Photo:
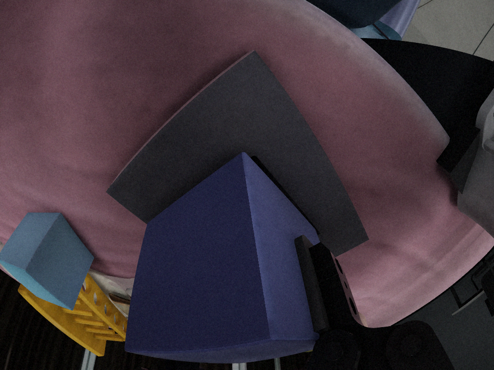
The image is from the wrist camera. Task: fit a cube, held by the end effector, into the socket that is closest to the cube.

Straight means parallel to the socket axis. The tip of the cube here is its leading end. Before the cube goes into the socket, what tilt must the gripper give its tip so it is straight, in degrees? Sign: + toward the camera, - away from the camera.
-3°
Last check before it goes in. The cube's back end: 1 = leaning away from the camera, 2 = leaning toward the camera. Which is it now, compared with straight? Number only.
1
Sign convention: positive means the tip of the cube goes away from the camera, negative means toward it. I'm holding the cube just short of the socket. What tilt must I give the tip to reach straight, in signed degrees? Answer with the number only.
3
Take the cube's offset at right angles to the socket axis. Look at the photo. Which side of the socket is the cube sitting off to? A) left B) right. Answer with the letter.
A
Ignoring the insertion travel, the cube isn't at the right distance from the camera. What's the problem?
It's too close to the camera.
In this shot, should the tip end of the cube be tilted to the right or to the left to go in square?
It should be tilted to the right.
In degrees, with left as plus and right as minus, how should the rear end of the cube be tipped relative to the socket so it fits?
+4°
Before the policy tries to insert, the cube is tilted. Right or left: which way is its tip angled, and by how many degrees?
Left, 4 degrees
